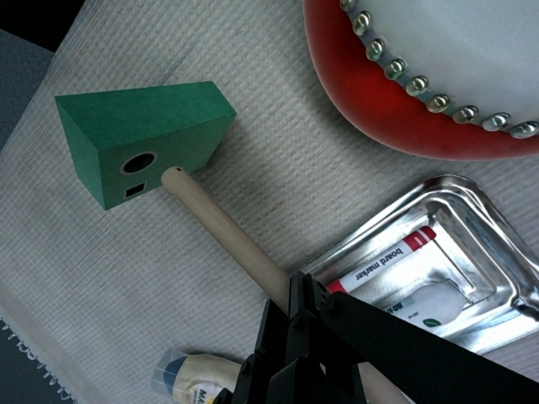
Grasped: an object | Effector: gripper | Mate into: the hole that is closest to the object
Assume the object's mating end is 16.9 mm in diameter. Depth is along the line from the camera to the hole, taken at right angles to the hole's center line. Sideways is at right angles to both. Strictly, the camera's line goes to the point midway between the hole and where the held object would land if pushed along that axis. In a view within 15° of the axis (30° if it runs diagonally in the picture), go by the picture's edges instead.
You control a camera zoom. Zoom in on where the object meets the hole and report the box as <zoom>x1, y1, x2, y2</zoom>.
<zoom>60, 70, 250, 260</zoom>
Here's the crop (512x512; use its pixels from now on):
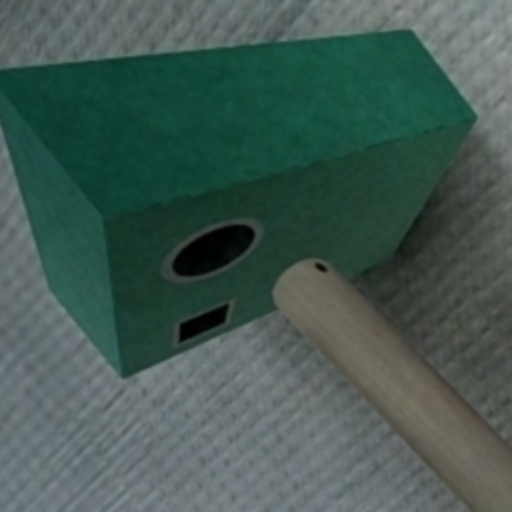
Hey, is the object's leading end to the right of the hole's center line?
Yes
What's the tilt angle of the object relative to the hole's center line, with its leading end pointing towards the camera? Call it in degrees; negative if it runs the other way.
-15
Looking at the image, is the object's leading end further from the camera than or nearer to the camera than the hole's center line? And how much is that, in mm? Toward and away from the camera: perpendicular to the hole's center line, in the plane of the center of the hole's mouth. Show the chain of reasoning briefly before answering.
Leading end at (299, 280), hole at (215, 251)
Gap along the axis ≈ 20.6 mm
Pushed straight in, it lands at (249, 216)
Its miss has a component of 14.4 px nearer to the camera
Scale that way ≈ 1.83 px/mm
Offset = 14.4 / 1.83 = 7.9 mm
So: 7.9 mm nearer
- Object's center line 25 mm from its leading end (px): (363, 345)
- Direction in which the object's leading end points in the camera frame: [-0.72, -0.68, 0.17]
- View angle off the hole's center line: 66°
